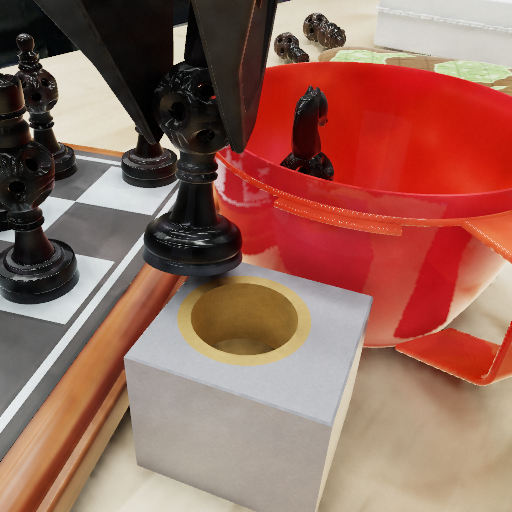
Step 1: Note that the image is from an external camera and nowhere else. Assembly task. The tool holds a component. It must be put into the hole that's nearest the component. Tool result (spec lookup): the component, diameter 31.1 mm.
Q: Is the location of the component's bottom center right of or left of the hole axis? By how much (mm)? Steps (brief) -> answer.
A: Bottom at [193, 256], hole at [244, 316]
Gap along the axis ≈ 8.9 mm
Pushed straight in, it lands at [193, 278]
Its miss has a component of 51.8 px left
Scale that way ≈ 3.24 px/mm
Offset = 51.8 / 3.24 = 16.0 mm
Answer: 16.0 mm left
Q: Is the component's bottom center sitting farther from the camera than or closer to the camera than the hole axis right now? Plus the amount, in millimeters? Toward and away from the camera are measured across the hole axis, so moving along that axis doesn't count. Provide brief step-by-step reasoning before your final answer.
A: Bottom at [193, 256], hole at [244, 316]
Gap along the axis ≈ 8.9 mm
Pushed straight in, it lands at [193, 278]
Its miss has a component of 37.4 px farther from the camera
Scale that way ≈ 2.06 px/mm
Offset = 37.4 / 2.06 = 18.2 mm
Answer: 18.2 mm farther
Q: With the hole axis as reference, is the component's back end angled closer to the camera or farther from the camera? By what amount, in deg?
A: 12 degrees farther
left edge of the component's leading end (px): [142, 253]
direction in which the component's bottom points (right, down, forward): [-0.08, 0.91, 0.40]
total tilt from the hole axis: 12 degrees
